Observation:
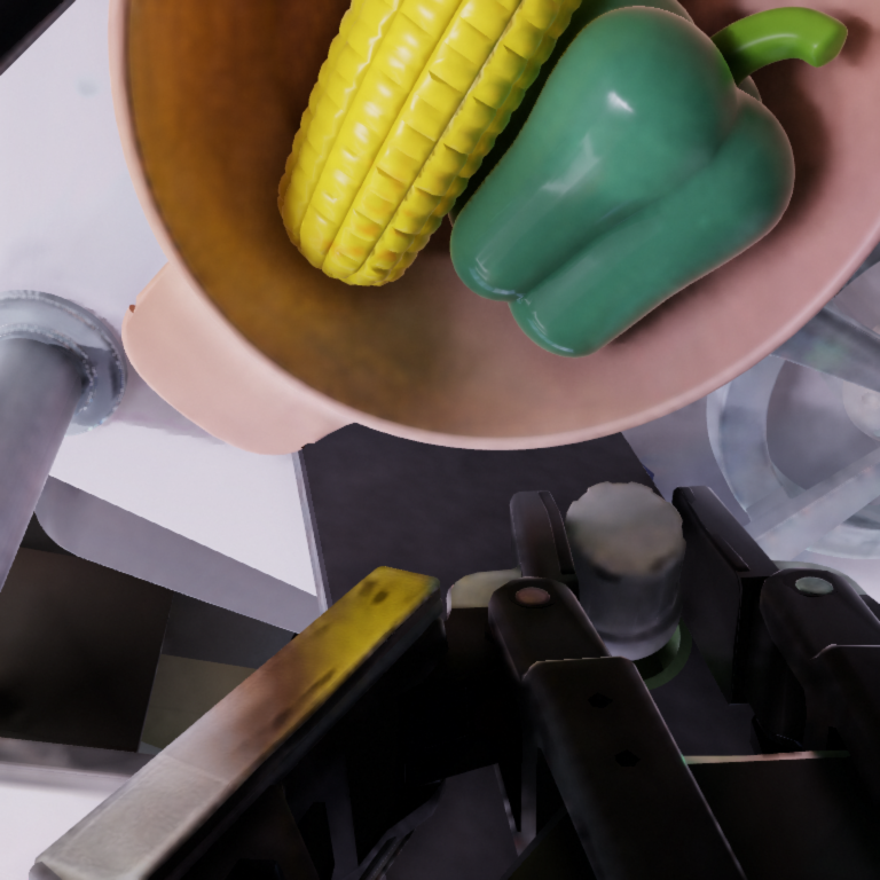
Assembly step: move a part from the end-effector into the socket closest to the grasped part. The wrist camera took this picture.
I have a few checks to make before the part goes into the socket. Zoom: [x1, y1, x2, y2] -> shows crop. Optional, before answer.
[440, 460, 750, 770]
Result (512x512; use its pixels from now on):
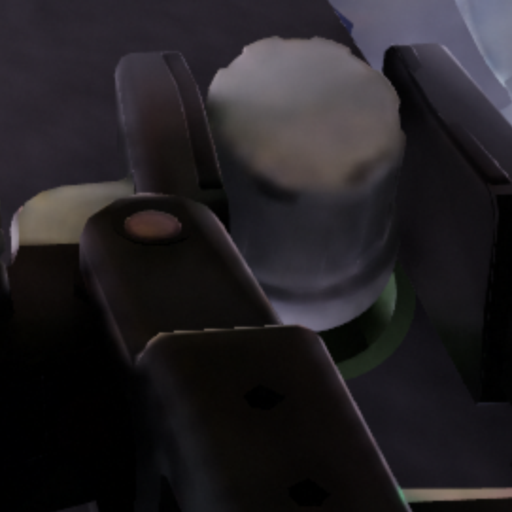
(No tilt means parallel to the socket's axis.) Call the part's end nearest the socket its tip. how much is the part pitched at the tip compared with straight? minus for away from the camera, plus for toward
-15.5°
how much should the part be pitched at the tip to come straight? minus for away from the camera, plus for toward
+15.5°
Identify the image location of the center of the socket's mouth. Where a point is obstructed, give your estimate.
(273, 267)
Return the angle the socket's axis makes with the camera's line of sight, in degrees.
42.8
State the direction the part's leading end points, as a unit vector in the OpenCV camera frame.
[0.05, 0.61, 0.79]
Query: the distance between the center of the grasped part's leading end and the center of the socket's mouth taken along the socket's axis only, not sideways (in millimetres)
6
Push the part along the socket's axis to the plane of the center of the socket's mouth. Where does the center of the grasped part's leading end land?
(274, 267)
